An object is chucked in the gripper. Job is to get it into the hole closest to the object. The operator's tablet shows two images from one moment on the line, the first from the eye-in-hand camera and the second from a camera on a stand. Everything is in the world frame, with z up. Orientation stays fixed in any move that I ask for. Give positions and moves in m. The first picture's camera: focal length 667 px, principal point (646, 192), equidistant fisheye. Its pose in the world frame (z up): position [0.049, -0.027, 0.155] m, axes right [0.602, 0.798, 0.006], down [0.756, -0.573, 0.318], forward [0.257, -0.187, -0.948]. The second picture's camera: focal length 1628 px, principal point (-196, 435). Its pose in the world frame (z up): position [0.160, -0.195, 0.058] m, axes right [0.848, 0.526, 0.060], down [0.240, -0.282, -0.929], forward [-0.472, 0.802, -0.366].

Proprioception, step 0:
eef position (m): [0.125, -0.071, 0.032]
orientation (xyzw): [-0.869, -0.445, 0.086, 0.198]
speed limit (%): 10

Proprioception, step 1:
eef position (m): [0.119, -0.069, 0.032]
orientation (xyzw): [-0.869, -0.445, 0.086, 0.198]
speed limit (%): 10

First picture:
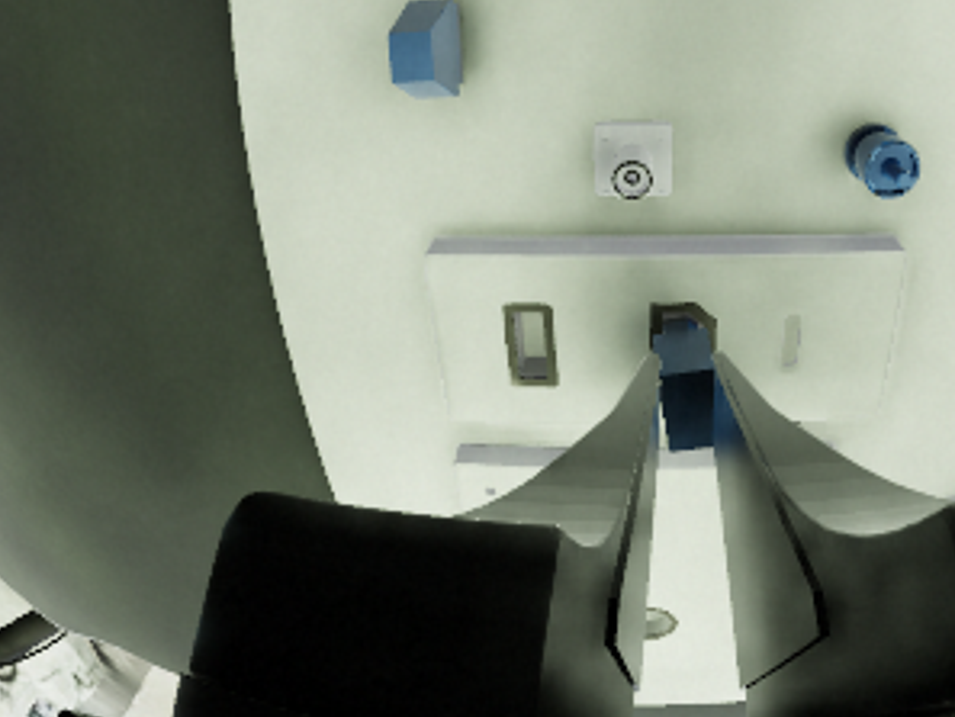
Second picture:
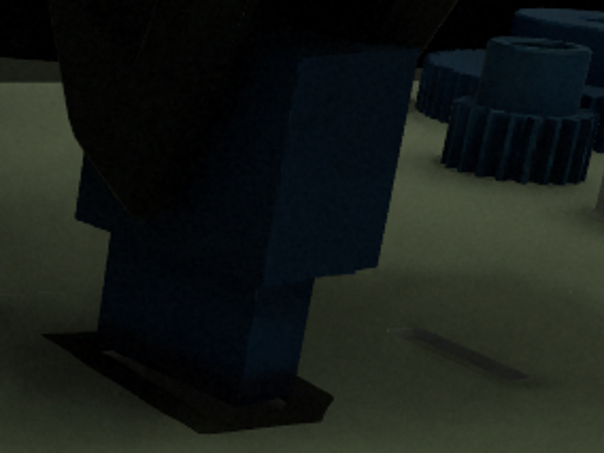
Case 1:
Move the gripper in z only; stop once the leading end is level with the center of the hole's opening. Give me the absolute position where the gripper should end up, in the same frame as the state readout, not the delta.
[0.119, -0.069, 0.032]
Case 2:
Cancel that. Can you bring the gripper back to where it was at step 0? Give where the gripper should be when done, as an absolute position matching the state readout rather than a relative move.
[0.125, -0.071, 0.032]
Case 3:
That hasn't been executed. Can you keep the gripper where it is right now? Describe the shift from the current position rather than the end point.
[0.000, 0.000, 0.000]
